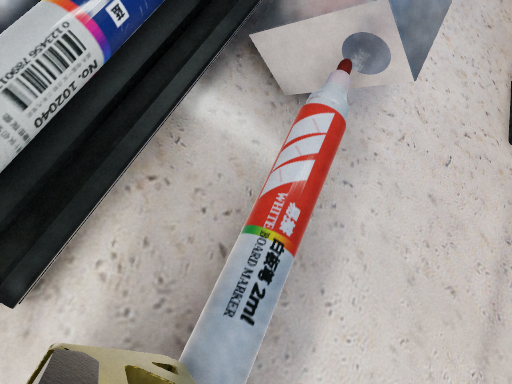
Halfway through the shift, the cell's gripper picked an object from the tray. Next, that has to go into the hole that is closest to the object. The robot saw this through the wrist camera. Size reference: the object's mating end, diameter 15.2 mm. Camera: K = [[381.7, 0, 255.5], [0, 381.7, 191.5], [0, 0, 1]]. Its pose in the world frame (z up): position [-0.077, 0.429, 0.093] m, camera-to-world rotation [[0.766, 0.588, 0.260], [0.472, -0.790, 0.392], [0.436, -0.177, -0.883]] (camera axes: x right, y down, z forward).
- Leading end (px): (348, 60)
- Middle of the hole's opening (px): (365, 54)
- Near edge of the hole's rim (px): (376, 35)
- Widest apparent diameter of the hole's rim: 51 px
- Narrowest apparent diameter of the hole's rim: 41 px
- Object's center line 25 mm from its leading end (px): (323, 117)
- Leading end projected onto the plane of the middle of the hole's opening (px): (349, 57)
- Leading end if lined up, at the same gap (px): (363, 57)
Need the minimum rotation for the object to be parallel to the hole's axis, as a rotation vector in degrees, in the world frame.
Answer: [2, 0, -5]
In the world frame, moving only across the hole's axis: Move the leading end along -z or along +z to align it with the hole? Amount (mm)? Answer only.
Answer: 5.2 mm +z
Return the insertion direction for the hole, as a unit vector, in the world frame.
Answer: [0.00, 1.00, 0.00]
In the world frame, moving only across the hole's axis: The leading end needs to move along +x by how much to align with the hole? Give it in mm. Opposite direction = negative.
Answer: 2.4
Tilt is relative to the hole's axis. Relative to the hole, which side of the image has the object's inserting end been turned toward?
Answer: Left
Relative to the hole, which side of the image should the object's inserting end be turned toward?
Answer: Right
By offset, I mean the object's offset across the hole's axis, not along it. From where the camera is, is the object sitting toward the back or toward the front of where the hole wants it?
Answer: back
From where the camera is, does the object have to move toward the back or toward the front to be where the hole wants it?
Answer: front
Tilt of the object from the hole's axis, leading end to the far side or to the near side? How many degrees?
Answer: 0°
